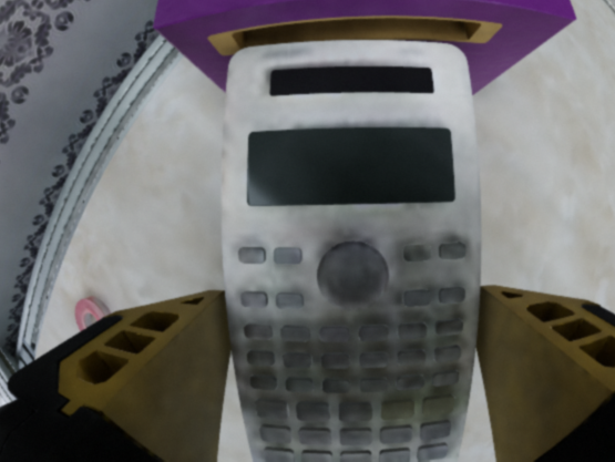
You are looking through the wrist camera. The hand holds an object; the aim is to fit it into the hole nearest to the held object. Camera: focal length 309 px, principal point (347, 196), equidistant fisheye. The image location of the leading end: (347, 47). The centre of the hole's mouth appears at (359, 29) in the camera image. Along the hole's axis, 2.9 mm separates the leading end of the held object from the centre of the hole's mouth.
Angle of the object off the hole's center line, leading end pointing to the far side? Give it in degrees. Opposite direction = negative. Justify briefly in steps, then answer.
If it were straight, the object would be seen about 63° from end-on
It's seen about 58° from end-on
Its rear end leans 63 - 58 = 5° to the near side, so its leading end points to the far side
So: +5

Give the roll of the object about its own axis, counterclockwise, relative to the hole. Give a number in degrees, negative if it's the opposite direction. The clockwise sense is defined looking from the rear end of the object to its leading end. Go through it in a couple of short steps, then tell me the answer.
Across its leading end, its midline runs from (242, 55) to (452, 51)
Matched to the hole, that would run from (241, 54) to (452, 52)
So it's rolled about 1° counterclockwise
So: +1

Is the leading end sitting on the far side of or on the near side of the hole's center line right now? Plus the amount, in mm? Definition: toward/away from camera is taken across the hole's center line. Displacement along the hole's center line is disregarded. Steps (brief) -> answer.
Leading end at (347, 47), hole at (359, 29)
Gap along the axis ≈ 2.9 mm
Pushed straight in, it lands at (347, 40)
Its miss has a component of 9.9 px to the far side
Scale that way ≈ 1.43 px/mm
Offset = 9.9 / 1.43 = 6.9 mm
So: 6.9 mm to the far side

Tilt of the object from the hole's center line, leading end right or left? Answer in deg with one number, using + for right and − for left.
+3
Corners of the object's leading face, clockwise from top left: (236, 46), (458, 42), (448, 59), (247, 63)
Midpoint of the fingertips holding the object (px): (353, 305)
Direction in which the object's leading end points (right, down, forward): [-0.02, -1.00, 0.08]
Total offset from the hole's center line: 8.2 mm
